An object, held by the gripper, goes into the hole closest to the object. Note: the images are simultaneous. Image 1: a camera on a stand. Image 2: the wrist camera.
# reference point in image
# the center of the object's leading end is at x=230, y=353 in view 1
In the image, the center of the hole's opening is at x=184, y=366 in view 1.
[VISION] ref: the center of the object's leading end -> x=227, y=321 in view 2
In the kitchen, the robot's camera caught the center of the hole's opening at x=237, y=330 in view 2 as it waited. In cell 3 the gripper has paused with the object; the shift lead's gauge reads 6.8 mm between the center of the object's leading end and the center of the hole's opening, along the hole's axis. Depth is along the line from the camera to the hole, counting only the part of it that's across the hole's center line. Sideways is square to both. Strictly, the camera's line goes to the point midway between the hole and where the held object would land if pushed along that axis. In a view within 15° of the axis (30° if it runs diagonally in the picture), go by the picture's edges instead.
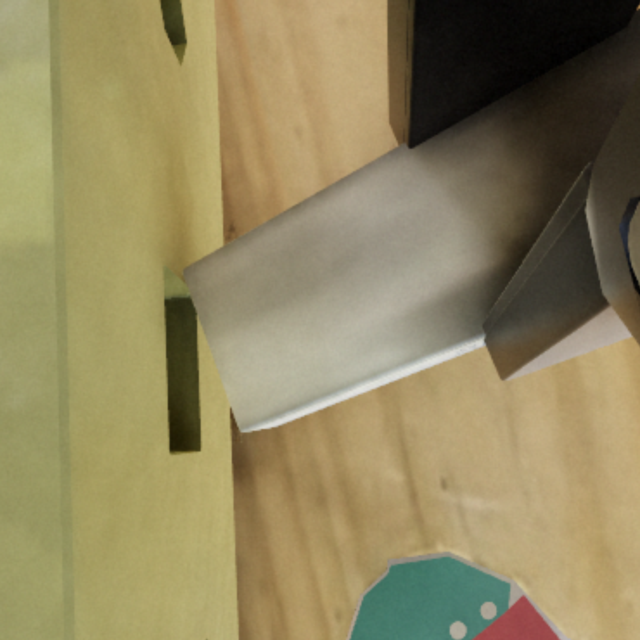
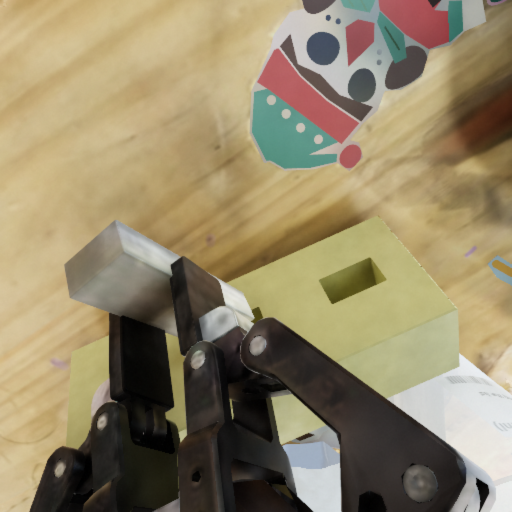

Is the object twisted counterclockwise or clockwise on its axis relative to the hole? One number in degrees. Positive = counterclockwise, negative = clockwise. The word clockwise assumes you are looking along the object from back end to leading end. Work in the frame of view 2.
1.8
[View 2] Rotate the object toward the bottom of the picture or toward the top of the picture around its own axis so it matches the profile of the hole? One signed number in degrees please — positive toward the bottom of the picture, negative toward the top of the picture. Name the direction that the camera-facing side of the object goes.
1.8
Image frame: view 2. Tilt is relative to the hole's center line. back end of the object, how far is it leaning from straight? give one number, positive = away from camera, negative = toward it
-9.5°
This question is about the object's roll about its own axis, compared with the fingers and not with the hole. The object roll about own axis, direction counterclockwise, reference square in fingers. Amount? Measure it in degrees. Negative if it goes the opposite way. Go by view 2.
4.1
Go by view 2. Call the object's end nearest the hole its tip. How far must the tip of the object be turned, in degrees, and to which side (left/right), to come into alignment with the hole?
19.8 degrees, left
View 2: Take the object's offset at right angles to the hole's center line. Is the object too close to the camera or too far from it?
Too far
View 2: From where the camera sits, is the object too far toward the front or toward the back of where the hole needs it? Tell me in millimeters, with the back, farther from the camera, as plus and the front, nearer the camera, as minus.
+1.8 mm
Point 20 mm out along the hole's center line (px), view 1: x=319, y=356
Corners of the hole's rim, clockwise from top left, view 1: x=163, y=262, x=196, y=293, x=201, y=451, x=169, y=455
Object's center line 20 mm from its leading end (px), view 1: x=356, y=294
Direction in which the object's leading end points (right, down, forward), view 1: [-0.85, 0.35, 0.40]
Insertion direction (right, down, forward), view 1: [-0.97, 0.05, 0.22]
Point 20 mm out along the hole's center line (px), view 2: x=220, y=303
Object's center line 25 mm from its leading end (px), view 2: x=192, y=304
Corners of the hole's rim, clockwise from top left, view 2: x=207, y=329, x=259, y=306, x=268, y=332, x=214, y=356
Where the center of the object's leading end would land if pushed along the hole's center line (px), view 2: x=233, y=329
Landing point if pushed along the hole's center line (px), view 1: x=186, y=356
